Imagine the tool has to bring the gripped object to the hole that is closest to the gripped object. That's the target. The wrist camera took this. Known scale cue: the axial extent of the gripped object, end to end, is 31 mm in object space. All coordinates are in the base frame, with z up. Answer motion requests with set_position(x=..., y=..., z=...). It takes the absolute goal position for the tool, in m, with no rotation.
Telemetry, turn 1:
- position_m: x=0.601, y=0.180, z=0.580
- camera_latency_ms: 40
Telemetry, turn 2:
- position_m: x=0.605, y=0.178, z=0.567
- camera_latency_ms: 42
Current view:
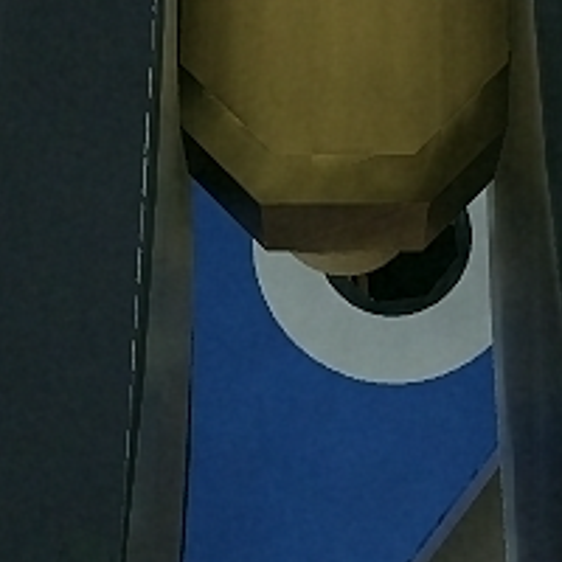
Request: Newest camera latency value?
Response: 42 ms
